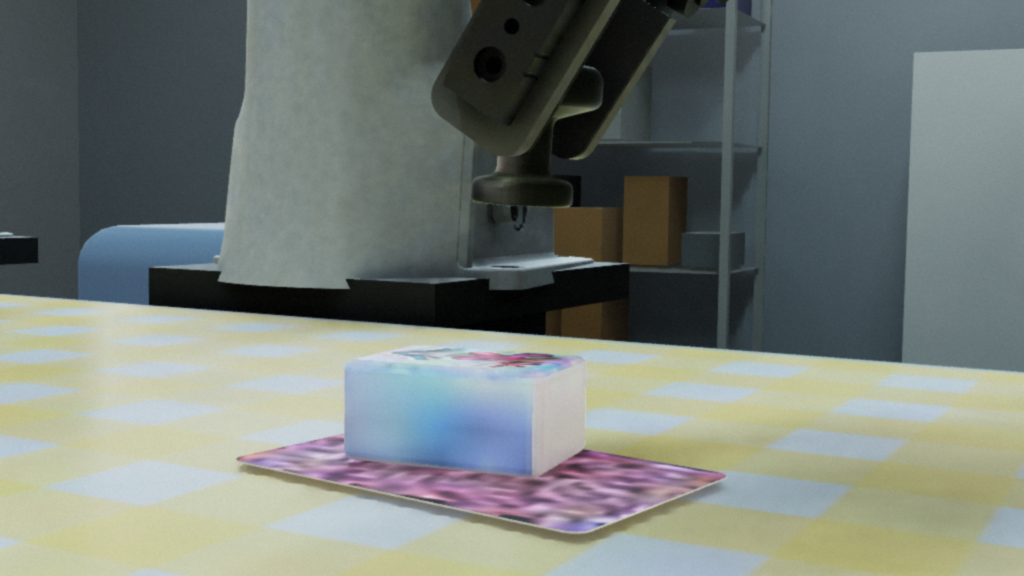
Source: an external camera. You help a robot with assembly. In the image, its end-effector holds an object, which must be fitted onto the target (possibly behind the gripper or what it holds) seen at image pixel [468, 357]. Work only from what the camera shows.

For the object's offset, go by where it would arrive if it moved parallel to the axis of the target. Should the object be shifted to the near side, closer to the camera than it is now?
Yes
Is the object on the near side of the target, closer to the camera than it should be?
No
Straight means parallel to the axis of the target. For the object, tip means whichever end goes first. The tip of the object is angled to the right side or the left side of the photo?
It is angled to the left side.
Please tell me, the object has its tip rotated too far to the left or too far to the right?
Too far to the left.
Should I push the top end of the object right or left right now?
Left
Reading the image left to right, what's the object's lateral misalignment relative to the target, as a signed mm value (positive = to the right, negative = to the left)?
+10.5 mm
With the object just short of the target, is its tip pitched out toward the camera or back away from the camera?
Back away from the camera
